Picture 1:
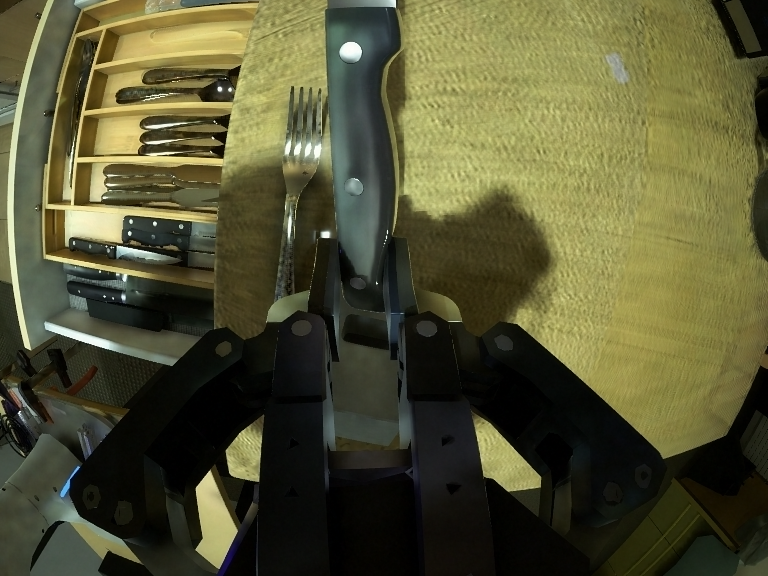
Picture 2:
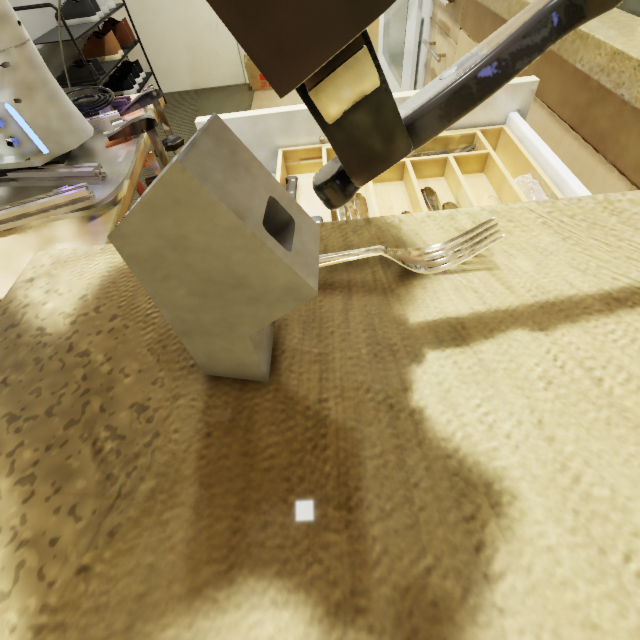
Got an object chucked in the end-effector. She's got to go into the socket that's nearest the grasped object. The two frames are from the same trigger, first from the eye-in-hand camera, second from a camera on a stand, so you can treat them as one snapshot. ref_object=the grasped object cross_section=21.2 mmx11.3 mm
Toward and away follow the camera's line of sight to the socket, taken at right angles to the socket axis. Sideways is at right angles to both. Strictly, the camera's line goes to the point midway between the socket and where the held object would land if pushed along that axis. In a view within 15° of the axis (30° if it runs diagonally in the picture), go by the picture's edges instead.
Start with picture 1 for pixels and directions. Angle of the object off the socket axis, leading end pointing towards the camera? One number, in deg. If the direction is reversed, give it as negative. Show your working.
Leading end at (371, 304)
50 mm back along its center line: (368, 195)
If it were straight, that would be at (390, 203)
The difference has a component of 6.3 px away from the camera
At about 1.8 px/mm, that's 6.3 / 1.8 = 3.5 mm
Its back end leans asin(3.5 / 50) = 4° that way, so its leading end points towards the camera
Final answer: +4
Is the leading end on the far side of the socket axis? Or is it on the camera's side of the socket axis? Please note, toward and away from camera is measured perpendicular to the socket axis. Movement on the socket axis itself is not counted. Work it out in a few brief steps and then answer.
Picture 1: leading end at (371, 304), socket at (371, 332)
Picture 2: leading end at (318, 196), socket at (280, 222)
Let g be the gap along the axis, d the offset away from picture 1's camera, and s the offset to the right in picture 1
s ≈ -2.3 mm
In picture 1 it looks 11.3 mm out along the axis: 0.55 g + 0.84 d + 0.01 s = 11.3
In picture 2 it looks 17.2 mm out along the axis: 0.91 g + 0.14 d - 0.38 s = 17.2
Solving: g = 17.6 mm, d = 1.9 mm
Final answer: Far side
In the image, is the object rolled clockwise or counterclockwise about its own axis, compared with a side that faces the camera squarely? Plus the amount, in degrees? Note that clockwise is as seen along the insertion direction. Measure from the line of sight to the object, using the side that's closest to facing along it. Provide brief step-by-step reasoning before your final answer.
Across its leading end, its midline runs from (354, 301) to (388, 306)
Square to the camera, that would run from (353, 304) to (388, 303)
So it's rolled about 13° clockwise
Final answer: 13 degrees clockwise
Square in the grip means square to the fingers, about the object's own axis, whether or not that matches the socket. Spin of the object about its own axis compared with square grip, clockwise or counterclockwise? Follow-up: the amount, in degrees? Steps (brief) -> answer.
Across its leading end, its midline runs from (354, 301) to (388, 306)
Square in the fingers, that would run from (353, 304) to (388, 303)
So it's rolled about 14° clockwise
Final answer: 14 degrees clockwise
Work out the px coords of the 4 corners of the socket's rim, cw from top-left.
(347, 312), (400, 323), (396, 352), (339, 340)
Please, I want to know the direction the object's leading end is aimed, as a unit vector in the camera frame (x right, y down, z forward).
[-0.01, 0.71, 0.70]
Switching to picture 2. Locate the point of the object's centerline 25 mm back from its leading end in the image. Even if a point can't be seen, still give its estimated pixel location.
(376, 152)
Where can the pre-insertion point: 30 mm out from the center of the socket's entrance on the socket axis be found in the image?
(342, 173)
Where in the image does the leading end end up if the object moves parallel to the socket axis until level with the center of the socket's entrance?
(284, 223)
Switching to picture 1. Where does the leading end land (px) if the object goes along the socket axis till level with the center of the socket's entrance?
(366, 327)
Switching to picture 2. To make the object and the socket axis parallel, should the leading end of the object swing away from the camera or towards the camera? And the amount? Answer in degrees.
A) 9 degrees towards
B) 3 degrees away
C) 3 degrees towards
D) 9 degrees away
D
